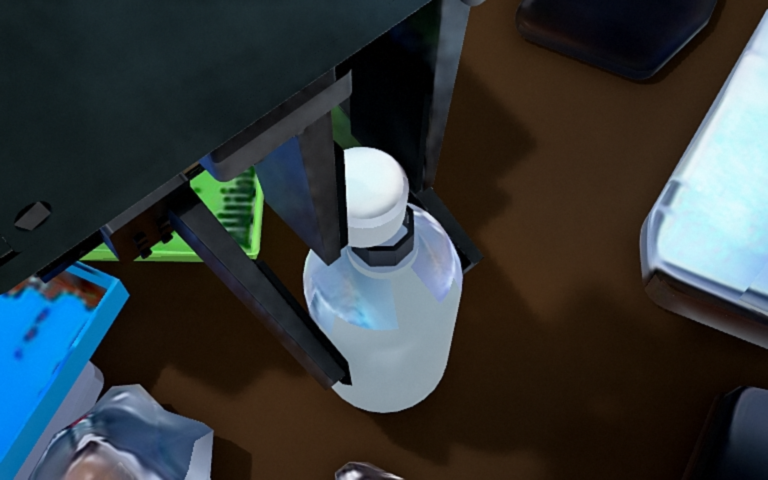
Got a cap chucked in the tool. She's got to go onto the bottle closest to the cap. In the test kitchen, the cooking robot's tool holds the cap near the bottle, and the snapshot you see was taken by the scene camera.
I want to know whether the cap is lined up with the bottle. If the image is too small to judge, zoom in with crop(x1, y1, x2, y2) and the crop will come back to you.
crop(270, 120, 450, 300)
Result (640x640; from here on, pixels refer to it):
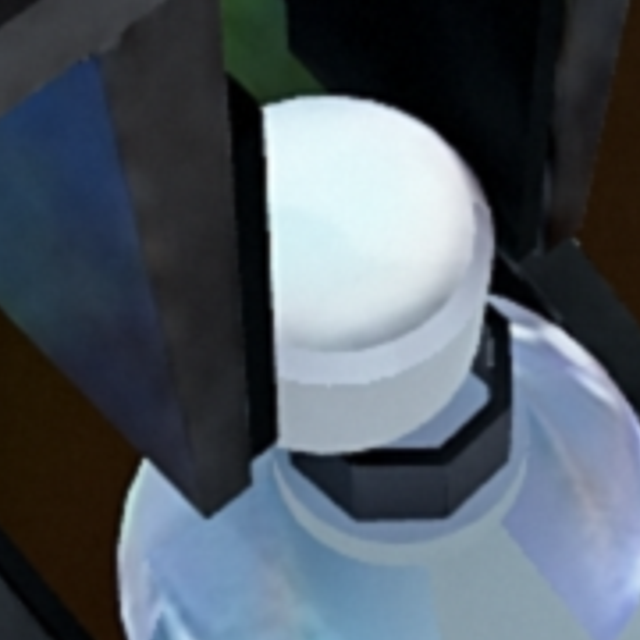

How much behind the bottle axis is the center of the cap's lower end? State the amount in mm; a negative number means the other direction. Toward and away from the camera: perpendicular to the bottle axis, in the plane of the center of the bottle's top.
3

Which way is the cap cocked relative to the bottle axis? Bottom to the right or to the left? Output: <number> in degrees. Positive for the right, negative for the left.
-3

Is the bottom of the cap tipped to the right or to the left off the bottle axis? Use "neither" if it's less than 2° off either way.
Left

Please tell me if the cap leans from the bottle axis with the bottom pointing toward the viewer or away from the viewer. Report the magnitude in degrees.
2° away
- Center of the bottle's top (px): [399, 363]
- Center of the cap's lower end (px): [325, 311]
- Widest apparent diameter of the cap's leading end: 311 px
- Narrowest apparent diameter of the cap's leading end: 277 px
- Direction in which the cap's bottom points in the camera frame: [-0.05, 0.41, 0.91]
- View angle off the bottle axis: 27°
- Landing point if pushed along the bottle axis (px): [326, 328]
